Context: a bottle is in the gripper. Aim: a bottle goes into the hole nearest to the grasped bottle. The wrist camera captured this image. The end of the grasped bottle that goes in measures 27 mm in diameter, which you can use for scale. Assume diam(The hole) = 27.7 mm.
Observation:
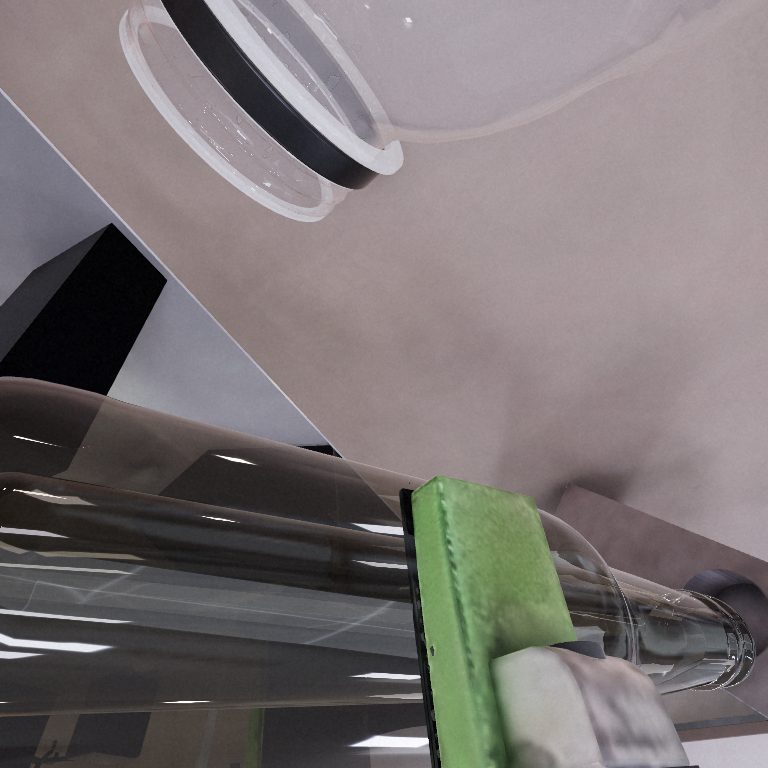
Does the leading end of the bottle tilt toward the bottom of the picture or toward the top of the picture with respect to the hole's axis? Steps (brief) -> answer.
Leading end at (710, 639)
50 mm back along its center line: (617, 632)
If it were straight, that would be at (615, 602)
The difference has a component of 26.8 px toward the bottom of the picture
At about 3.91 px/mm, that's 26.8 / 3.91 = 6.9 mm
Its rear end leans asin(6.9 / 50) = 8° that way, so its leading end points toward the top of the picture
Final answer: up
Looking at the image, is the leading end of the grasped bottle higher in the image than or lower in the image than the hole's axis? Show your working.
Leading end at (710, 639), hole at (722, 613)
Gap along the axis ≈ 4.5 mm
Pushed straight in, it lands at (717, 642)
Its miss has a component of 29.2 px toward the bottom of the picture
Scale that way ≈ 3.23 px/mm
Offset = 29.2 / 3.23 = 9.0 mm
Final answer: lower
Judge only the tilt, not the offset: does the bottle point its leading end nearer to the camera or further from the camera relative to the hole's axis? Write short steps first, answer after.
Leading end at (710, 639)
50 mm back along its center line: (617, 632)
If it were straight, that would be at (615, 602)
The difference has a component of 8.5 px nearer to the camera
At about 3.73 px/mm, that's 8.5 / 3.73 = 2.3 mm
Its rear end leans asin(2.3 / 50) = 3° that way, so its leading end points further from the camera
Final answer: further
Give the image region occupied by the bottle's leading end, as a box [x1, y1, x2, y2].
[668, 595, 757, 687]
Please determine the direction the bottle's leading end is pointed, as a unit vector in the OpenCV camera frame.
[0.81, 0.30, 0.50]
